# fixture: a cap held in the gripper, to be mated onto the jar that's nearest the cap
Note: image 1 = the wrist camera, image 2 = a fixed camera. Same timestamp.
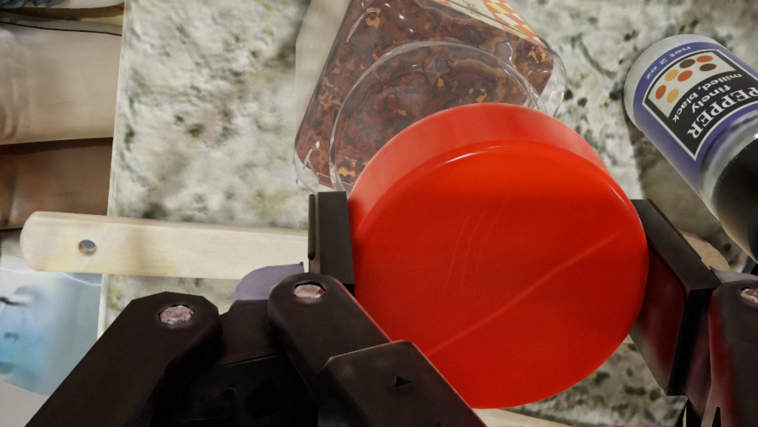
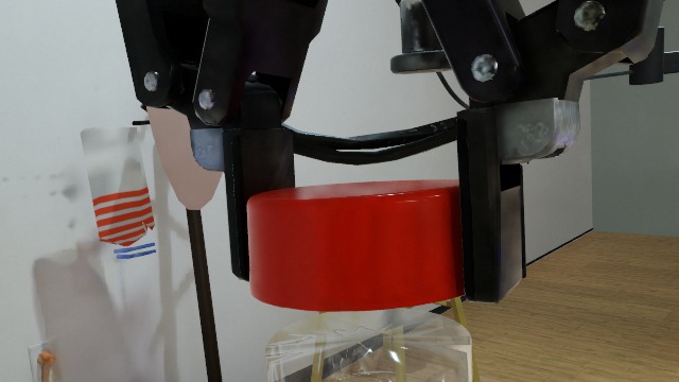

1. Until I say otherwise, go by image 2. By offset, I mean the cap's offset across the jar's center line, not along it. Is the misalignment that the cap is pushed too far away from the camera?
No

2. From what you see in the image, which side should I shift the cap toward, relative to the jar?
The left

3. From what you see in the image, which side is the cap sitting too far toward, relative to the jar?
The right

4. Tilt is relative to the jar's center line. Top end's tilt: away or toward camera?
away

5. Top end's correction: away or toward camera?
toward

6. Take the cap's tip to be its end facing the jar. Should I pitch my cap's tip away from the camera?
Yes.
